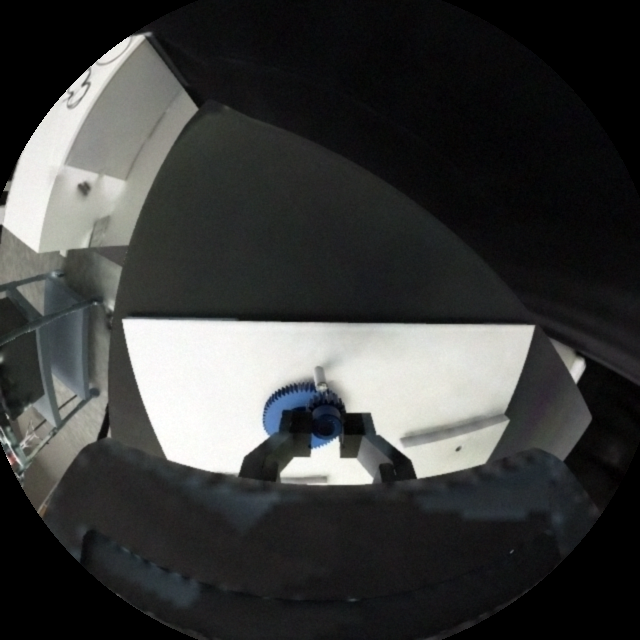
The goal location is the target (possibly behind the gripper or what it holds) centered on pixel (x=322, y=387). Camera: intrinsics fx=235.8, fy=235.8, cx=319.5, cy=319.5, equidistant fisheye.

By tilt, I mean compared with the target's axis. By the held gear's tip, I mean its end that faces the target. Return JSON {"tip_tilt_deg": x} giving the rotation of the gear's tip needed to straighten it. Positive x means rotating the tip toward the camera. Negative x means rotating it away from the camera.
{"tip_tilt_deg": 11.8}

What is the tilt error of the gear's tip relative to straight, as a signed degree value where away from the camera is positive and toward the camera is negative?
+11.8°

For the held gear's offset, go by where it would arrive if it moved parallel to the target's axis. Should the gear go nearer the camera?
Yes

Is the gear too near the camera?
No

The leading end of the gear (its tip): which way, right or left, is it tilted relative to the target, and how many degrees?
Right, 3.2°
